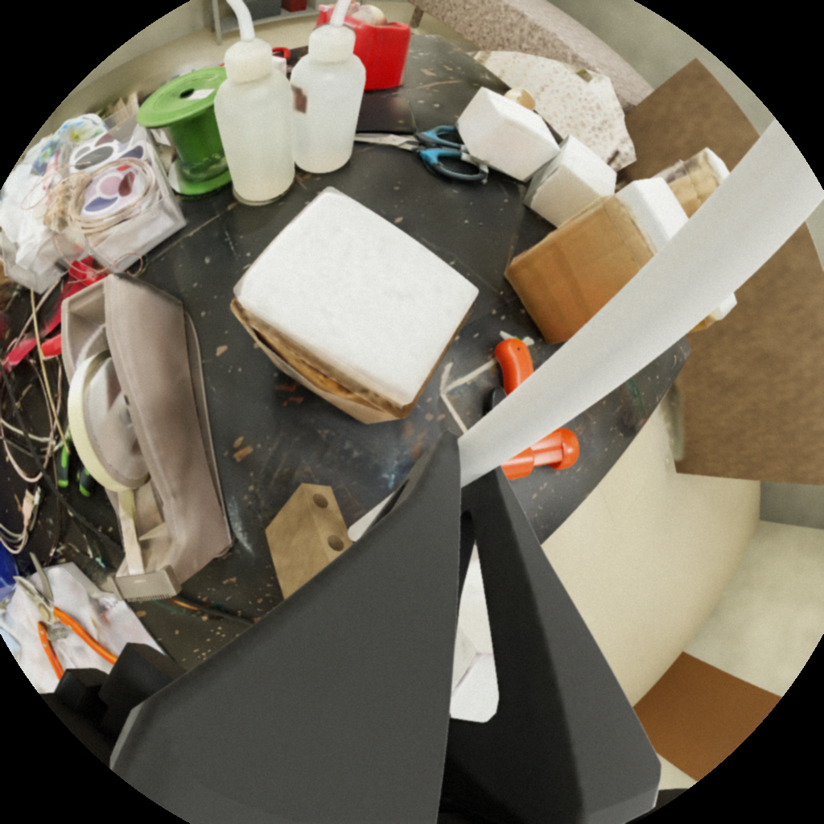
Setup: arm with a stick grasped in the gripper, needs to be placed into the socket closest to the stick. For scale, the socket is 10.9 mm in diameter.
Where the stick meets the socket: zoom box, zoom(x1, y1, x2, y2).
zoom(320, 470, 420, 570)
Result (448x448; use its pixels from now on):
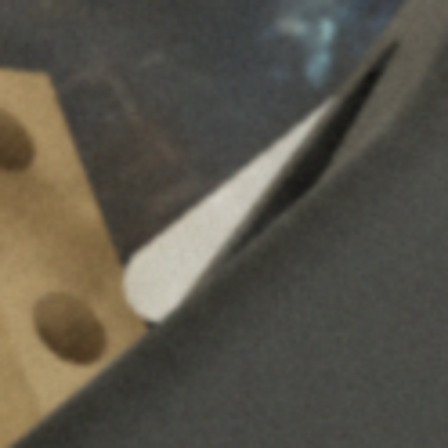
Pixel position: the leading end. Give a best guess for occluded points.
[161, 284]
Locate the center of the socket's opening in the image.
[70, 328]
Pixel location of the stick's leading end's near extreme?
[132, 310]
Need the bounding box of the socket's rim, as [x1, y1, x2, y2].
[33, 292, 106, 365]
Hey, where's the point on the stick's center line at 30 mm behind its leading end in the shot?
[219, 248]
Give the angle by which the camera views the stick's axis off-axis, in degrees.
15°
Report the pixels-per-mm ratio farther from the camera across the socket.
5.4
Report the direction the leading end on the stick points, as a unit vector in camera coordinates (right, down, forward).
[-0.37, 0.47, 0.80]
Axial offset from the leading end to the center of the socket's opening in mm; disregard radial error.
10.4 mm
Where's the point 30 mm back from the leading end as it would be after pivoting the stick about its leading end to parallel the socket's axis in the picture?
[303, 156]
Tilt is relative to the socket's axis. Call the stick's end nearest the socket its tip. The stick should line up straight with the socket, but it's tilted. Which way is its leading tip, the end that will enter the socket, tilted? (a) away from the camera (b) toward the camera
a
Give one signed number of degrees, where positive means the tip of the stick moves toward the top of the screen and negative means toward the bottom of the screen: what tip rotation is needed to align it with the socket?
-2
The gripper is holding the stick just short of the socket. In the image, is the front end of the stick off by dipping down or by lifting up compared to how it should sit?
up
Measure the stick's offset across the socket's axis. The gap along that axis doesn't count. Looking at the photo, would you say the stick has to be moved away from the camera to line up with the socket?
No
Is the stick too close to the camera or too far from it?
Too far
